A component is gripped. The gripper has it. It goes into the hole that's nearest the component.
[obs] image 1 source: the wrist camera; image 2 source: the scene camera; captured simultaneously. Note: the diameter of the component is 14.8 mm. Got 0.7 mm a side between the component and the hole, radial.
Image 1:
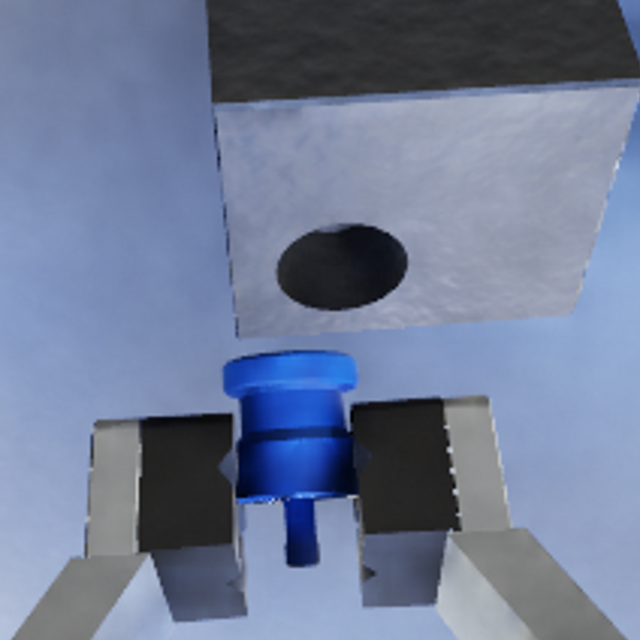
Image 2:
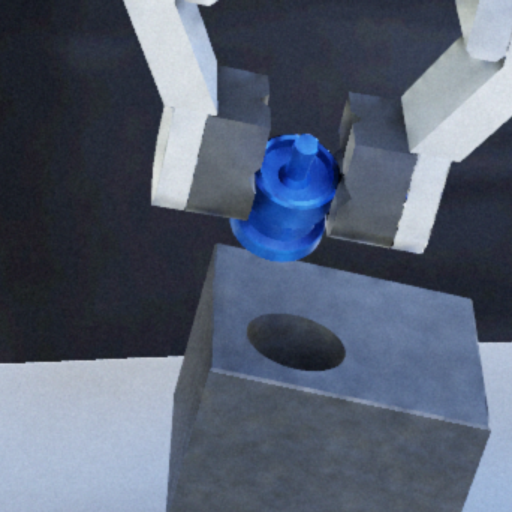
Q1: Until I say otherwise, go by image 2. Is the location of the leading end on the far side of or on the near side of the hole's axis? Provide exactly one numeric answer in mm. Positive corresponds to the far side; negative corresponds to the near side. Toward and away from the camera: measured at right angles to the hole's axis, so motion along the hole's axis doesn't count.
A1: 4.1

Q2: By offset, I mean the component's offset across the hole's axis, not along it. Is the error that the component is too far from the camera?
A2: Yes

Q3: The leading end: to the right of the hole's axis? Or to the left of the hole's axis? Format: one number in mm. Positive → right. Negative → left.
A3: -8.3

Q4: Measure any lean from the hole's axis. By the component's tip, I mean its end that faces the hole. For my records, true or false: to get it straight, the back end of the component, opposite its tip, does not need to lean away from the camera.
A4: False

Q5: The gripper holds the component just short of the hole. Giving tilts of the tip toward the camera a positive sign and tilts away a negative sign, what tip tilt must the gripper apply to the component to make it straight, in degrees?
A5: +27°
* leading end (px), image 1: [289, 361]
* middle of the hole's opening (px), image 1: [342, 269]
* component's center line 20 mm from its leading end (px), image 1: [300, 544]
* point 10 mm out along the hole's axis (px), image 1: [350, 335]
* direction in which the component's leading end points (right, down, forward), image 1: [-0.07, -0.99, 0.08]
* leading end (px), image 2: [275, 223]
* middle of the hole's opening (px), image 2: [296, 341]
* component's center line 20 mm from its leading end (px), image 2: [303, 150]
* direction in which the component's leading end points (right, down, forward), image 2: [-0.20, 0.51, 0.84]
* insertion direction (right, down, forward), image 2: [-0.24, 0.83, 0.50]
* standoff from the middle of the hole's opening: 16.9 mm
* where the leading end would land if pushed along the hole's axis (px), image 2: [249, 314]
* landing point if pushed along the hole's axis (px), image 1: [278, 244]

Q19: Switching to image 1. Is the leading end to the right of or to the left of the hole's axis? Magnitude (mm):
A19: left, 7.3 mm

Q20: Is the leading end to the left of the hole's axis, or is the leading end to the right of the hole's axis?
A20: left

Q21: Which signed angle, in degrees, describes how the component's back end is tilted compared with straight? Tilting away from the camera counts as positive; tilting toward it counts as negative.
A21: +27°
